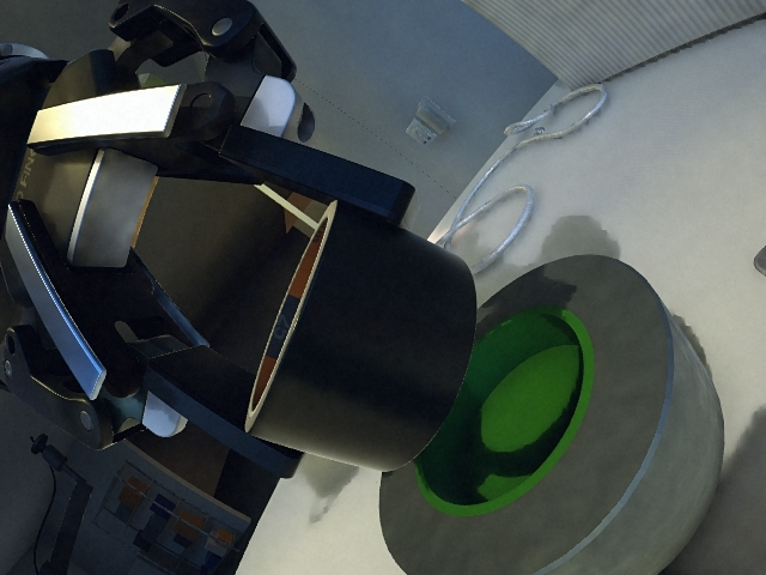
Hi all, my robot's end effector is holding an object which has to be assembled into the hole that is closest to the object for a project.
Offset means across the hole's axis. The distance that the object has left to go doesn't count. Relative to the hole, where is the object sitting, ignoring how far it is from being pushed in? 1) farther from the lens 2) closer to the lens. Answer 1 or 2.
2

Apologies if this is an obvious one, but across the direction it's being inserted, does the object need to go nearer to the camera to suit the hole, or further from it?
further

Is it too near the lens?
Yes

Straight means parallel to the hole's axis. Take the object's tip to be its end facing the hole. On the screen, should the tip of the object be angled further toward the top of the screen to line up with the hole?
No

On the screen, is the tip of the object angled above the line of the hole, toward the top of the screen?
Yes

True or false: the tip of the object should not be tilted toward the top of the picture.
True

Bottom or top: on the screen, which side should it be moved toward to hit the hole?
top

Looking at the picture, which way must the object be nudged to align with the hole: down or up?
Up

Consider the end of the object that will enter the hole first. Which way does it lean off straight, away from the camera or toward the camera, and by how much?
Away from the camera, 4°

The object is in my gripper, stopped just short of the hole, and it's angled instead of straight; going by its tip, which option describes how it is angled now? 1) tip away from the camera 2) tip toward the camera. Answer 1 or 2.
1

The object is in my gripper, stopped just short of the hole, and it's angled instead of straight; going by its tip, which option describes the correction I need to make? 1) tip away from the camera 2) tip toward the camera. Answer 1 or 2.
2
